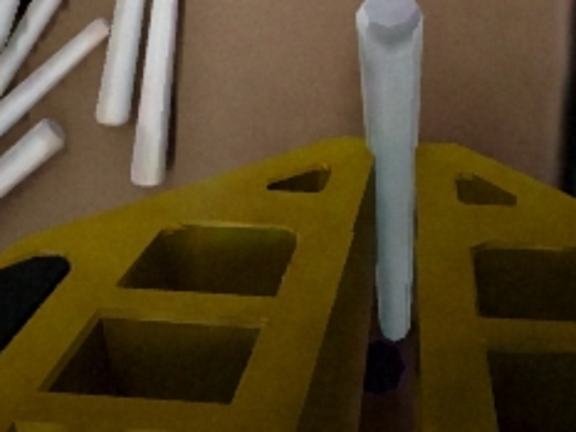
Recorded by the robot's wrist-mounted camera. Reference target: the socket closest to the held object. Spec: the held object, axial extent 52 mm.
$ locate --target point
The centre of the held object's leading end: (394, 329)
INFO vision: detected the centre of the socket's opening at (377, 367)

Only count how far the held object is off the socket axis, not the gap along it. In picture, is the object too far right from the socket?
Yes
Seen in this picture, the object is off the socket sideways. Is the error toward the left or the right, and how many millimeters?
Toward the right, 2.2 mm
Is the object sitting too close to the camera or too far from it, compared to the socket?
Too far
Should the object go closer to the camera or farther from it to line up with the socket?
Closer
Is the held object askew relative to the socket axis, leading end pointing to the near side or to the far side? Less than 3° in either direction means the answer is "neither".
Far side
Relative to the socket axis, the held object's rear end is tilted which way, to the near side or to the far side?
Near side
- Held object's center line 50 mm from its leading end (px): (390, 20)
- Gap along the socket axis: 1.0 mm
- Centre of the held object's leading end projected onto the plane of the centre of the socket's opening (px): (394, 335)
